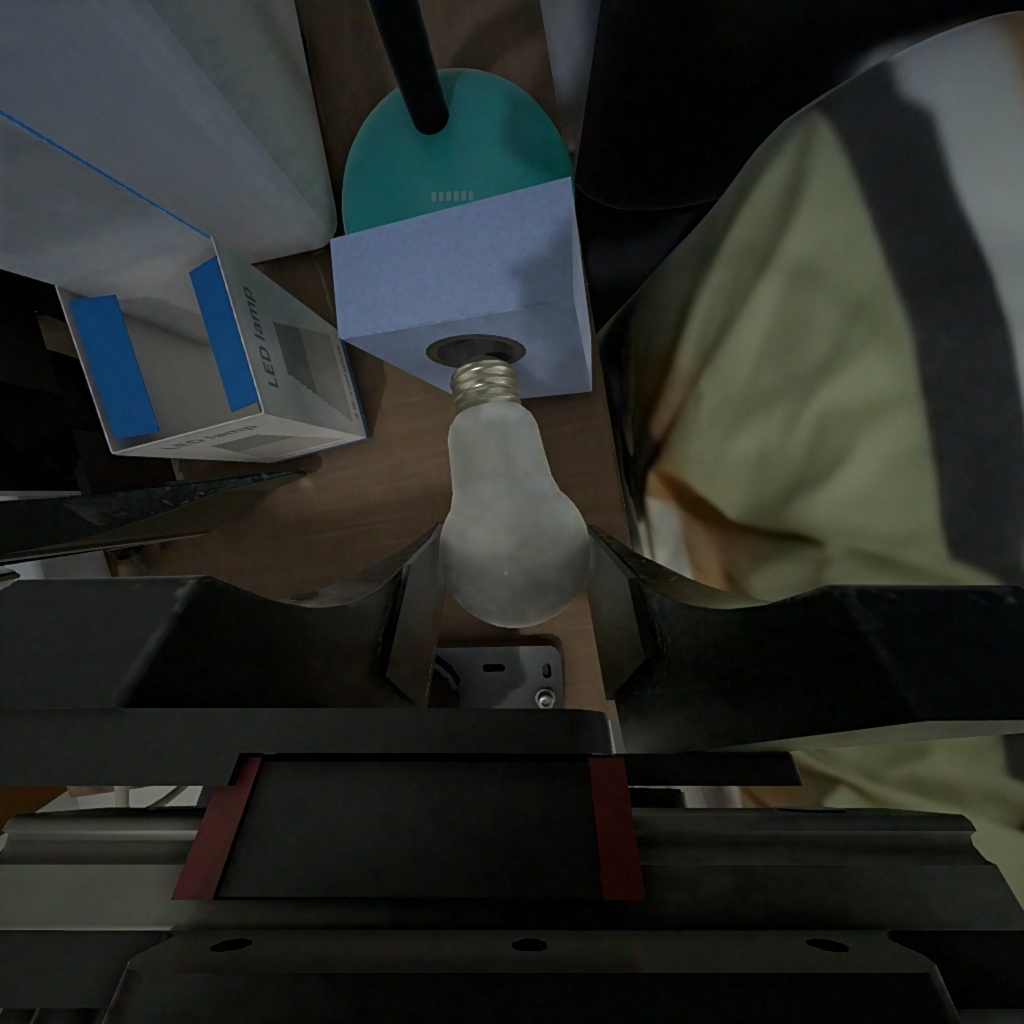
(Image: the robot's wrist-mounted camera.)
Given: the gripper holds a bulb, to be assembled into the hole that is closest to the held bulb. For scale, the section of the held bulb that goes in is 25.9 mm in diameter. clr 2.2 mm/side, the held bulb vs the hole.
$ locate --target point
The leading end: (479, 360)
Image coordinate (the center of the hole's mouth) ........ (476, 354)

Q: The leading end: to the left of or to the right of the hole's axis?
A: right

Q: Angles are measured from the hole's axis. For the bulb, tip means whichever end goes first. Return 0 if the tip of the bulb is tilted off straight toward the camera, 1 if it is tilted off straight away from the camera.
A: 1

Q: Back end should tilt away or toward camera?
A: away

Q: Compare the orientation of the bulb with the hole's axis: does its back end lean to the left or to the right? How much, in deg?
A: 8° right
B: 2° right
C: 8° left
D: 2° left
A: A

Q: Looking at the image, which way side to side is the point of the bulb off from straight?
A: Left

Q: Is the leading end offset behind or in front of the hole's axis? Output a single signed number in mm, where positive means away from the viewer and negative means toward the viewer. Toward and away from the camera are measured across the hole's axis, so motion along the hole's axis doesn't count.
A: 2

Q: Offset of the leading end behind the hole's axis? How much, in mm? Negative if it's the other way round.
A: 2
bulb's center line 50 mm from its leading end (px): (502, 486)
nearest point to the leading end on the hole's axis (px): (476, 359)
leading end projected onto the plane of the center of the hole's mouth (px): (478, 355)
